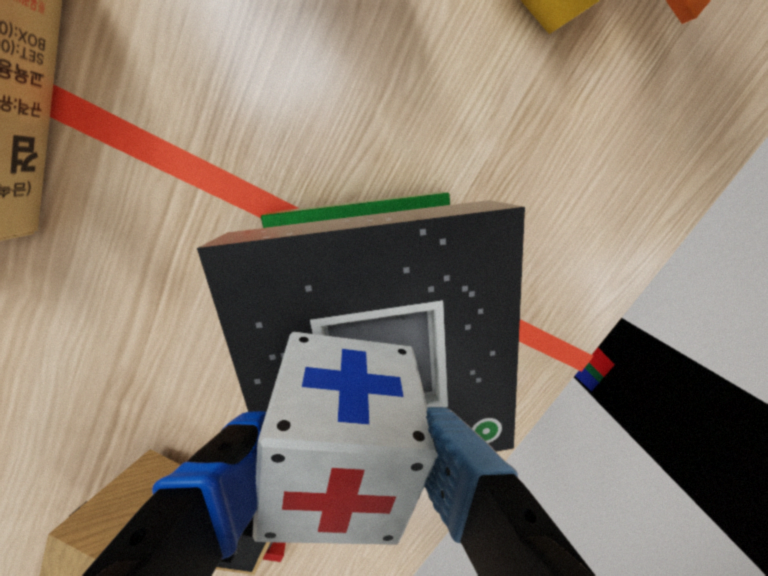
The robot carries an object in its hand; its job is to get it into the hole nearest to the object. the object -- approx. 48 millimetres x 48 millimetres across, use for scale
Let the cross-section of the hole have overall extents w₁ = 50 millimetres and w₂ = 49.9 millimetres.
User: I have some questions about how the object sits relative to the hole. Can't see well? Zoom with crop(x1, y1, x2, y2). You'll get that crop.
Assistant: crop(110, 186, 500, 576)
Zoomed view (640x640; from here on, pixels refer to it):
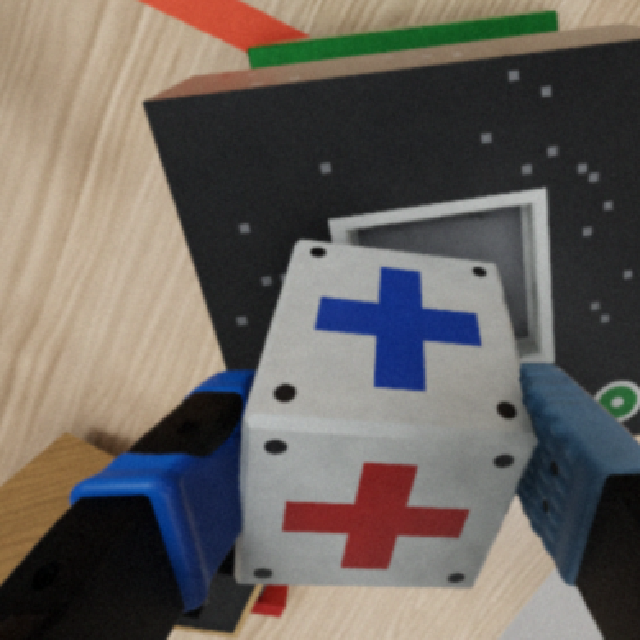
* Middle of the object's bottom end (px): (385, 322)
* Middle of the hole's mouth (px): (450, 297)
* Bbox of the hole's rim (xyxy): [346, 203, 541, 382]
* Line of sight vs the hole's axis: 34°
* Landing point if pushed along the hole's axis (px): (384, 297)
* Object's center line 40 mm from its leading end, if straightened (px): (386, 454)
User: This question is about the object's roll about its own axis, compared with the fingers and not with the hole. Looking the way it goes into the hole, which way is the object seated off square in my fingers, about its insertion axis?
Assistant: Clockwise
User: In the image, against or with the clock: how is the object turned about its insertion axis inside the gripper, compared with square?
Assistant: with the clock
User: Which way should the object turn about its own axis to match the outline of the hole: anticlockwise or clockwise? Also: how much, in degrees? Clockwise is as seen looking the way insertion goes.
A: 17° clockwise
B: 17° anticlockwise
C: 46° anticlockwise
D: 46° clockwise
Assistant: B
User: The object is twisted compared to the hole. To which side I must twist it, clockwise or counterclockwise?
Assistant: Counterclockwise
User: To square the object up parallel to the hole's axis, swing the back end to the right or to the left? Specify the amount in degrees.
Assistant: Right, 3°
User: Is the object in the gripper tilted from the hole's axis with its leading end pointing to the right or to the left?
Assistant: Right
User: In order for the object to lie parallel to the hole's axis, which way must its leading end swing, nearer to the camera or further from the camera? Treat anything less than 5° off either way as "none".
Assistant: Further
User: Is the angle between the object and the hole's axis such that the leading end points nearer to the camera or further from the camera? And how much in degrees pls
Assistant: Nearer, 8°
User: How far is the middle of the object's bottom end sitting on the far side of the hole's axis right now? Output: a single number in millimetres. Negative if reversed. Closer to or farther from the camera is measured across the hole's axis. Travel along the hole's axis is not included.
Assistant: -2.6
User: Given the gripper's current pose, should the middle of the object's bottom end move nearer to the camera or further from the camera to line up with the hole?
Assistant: Further
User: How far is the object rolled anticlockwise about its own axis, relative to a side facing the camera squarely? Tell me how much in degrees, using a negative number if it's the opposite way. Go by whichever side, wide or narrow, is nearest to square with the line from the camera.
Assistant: -7
